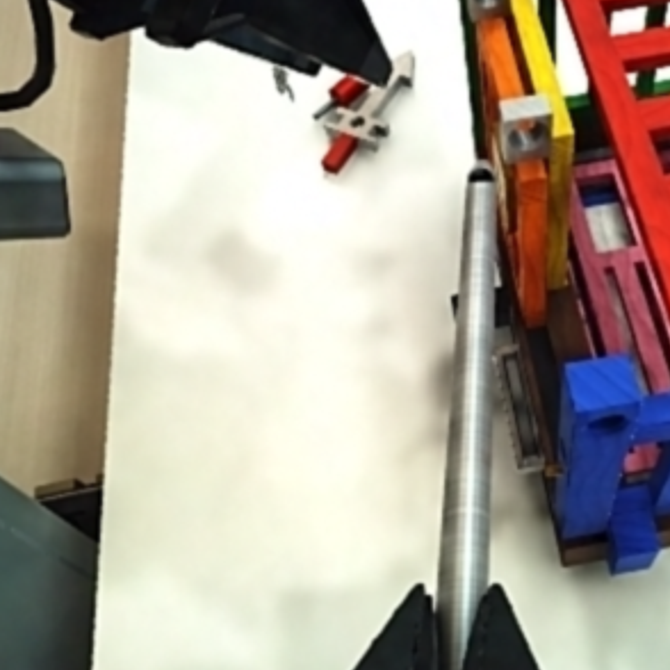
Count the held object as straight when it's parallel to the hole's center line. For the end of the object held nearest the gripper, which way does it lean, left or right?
left
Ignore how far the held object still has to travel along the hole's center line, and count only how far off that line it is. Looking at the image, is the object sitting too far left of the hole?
Yes
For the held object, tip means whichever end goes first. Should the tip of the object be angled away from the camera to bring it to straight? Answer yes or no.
no
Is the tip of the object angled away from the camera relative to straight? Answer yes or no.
yes
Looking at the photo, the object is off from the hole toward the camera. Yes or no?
Yes
